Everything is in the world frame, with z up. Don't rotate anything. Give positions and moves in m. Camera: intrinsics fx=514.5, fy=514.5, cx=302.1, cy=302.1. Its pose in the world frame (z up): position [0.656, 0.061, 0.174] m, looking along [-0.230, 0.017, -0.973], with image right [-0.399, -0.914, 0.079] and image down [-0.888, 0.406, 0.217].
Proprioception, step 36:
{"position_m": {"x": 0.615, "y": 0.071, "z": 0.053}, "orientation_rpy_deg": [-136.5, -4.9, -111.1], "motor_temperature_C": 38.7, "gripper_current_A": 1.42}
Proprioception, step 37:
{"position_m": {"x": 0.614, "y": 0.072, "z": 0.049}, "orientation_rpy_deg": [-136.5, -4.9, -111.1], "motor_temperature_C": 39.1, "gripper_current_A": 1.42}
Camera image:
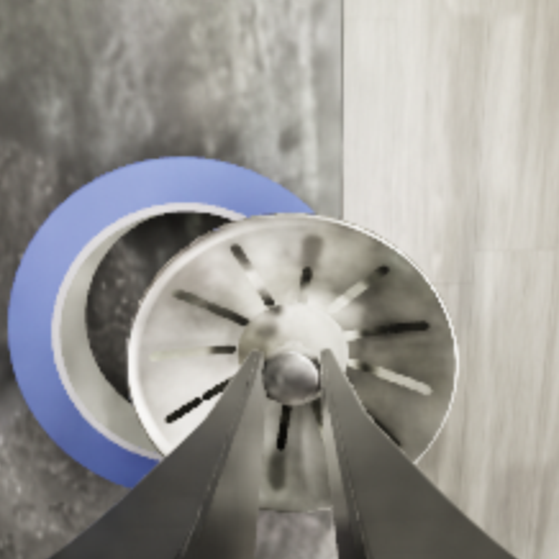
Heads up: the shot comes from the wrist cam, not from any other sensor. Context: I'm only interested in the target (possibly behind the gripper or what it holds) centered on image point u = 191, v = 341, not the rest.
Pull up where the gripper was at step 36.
{"x": 0.615, "y": 0.071, "z": 0.053}
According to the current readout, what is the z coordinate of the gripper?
0.049 m
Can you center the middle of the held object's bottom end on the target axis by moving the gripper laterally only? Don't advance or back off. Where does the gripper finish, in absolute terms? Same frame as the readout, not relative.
{"x": 0.625, "y": 0.100, "z": 0.049}
